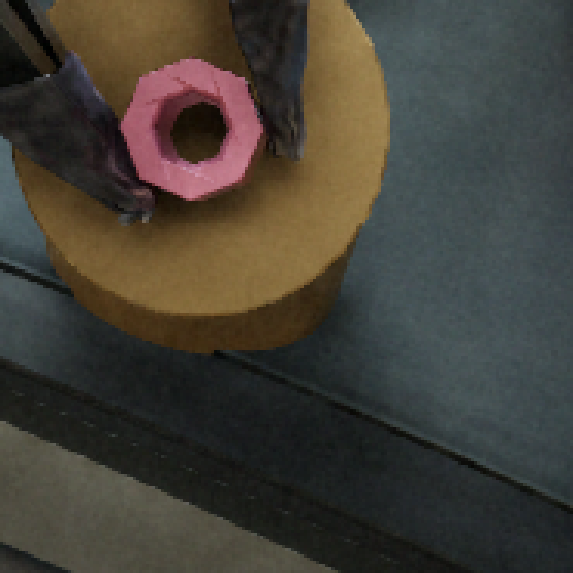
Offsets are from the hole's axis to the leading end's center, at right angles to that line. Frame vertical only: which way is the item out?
Toward the bottom

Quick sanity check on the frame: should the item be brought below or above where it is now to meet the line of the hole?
Above

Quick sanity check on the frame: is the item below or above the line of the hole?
Below

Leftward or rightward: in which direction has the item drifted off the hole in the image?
Rightward
